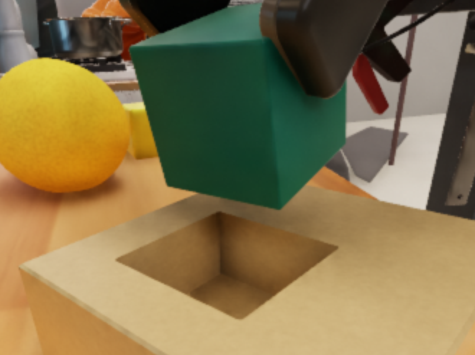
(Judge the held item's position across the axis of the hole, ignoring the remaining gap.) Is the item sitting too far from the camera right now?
Yes

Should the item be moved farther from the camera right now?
No

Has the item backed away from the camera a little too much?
Yes

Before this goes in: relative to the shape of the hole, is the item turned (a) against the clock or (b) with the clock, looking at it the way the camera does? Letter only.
a

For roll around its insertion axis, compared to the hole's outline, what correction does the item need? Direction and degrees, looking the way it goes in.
Clockwise 3.6°

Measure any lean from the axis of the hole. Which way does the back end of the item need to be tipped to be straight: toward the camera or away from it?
The back end needs to be tipped away from the camera.

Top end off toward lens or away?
toward

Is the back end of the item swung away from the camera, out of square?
No

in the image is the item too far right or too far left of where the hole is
too far right

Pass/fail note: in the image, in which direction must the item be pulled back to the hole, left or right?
Left

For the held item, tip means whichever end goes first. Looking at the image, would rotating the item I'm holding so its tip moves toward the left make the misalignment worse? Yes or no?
No

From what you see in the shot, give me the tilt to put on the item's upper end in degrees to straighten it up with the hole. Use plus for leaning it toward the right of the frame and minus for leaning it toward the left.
8.0°

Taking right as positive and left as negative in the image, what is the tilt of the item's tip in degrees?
8.0°

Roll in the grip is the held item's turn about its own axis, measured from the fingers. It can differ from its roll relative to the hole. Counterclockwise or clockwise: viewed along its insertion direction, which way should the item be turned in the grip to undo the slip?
It should be turned clockwise in the grip.

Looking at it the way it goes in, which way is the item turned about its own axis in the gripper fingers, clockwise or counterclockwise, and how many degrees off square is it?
5.0° counterclockwise
